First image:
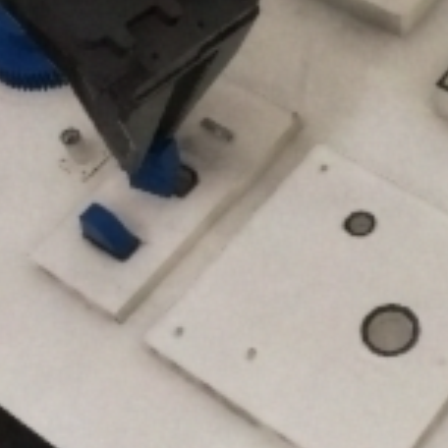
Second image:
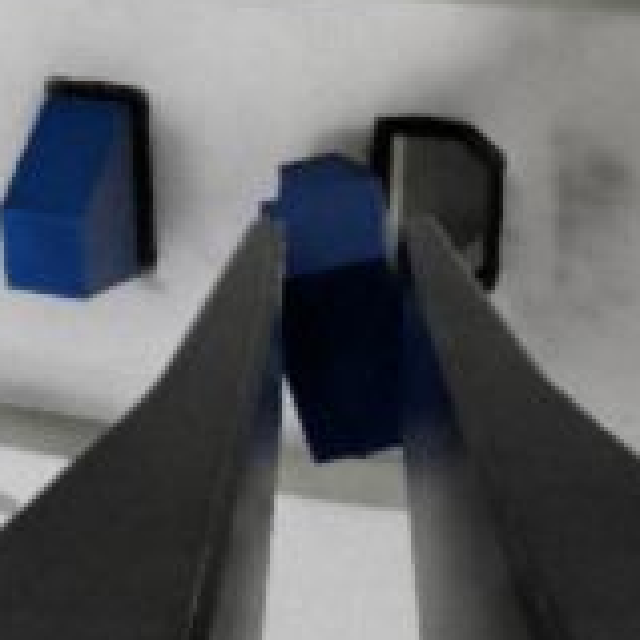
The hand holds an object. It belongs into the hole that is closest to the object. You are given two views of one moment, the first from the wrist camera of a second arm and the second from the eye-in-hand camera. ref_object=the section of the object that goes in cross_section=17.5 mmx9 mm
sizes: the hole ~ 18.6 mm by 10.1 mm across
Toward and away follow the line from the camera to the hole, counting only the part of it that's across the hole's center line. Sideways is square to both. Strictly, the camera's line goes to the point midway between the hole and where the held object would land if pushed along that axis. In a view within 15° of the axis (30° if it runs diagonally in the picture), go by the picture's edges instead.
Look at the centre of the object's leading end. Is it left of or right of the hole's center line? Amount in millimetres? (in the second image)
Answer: left, 8.9 mm
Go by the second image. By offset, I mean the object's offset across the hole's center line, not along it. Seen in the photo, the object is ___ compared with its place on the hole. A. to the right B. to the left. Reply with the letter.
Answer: B
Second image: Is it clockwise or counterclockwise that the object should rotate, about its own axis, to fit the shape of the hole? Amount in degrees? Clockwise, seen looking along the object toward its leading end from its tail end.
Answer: clockwise, 16°
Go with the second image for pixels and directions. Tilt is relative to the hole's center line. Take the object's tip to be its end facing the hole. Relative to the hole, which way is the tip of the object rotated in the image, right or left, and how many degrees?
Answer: Left, 11 degrees
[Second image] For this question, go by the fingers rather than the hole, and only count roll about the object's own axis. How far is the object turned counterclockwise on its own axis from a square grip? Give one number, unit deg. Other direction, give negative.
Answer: 15
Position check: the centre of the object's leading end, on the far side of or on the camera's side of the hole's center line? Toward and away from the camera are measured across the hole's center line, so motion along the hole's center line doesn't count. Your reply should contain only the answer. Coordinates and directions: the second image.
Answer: far side
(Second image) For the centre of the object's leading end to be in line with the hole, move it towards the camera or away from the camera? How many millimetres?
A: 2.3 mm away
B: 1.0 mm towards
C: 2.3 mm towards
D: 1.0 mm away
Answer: C
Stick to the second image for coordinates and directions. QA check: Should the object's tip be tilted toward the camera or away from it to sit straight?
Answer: The tip should be tilted 3° toward the camera.
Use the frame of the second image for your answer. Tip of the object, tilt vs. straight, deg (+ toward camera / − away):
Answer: -3°
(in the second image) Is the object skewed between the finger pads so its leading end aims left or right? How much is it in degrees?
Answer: 0°
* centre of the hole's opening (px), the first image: (172, 175)
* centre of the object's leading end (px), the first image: (155, 185)
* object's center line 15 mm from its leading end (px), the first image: (148, 158)
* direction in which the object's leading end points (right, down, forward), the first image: [-0.06, 0.61, 0.79]
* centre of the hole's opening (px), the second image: (437, 217)
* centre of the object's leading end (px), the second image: (343, 227)
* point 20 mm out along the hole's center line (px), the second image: (409, 322)
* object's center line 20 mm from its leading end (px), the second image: (347, 334)
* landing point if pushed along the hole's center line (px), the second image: (350, 210)
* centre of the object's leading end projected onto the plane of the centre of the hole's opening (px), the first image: (158, 190)
